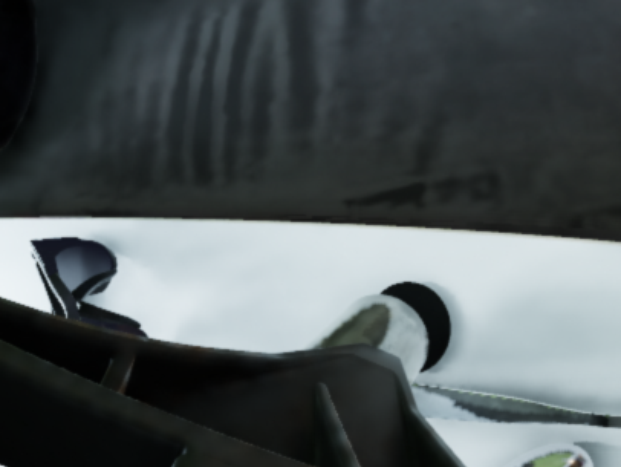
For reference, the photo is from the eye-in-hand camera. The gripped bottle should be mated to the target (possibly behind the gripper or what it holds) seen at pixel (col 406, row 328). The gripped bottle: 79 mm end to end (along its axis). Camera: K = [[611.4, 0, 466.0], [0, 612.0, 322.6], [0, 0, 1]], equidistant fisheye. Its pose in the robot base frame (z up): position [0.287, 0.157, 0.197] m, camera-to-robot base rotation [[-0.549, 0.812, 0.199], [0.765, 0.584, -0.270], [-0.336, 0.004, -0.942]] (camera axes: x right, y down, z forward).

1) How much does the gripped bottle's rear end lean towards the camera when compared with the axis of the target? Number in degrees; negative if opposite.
8

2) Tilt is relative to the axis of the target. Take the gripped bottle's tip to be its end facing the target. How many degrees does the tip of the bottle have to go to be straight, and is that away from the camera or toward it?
8°, toward the camera

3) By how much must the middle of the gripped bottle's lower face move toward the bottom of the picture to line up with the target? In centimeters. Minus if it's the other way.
-0.4

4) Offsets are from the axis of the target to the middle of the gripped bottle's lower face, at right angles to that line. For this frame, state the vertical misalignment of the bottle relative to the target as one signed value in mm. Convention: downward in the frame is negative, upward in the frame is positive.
-4 mm

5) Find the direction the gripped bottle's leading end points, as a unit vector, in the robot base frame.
[-0.19, -0.31, -0.93]

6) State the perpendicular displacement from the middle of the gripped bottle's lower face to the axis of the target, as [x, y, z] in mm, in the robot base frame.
[-4.8, 0.1, 0.0]

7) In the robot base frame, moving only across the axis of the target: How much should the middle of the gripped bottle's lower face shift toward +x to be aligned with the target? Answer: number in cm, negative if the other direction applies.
-0.5

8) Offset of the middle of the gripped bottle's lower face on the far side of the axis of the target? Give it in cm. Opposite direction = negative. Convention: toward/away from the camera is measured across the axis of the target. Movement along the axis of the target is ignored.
0.3

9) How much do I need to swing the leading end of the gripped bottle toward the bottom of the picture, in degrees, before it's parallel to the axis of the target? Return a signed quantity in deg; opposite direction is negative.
20

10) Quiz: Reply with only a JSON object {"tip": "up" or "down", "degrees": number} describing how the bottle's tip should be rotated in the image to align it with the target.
{"tip": "down", "degrees": 20}

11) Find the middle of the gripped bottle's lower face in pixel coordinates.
[382, 340]

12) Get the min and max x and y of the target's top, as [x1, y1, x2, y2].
[366, 281, 449, 374]

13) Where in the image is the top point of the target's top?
[404, 281]

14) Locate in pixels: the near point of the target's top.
[450, 326]

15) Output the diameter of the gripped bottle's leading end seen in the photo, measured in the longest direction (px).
96

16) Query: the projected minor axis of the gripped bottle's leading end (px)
84

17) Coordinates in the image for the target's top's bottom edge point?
[408, 375]

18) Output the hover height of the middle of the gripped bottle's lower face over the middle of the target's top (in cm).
1.3

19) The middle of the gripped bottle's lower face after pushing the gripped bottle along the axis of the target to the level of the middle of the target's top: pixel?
[399, 339]

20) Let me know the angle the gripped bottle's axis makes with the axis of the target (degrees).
22
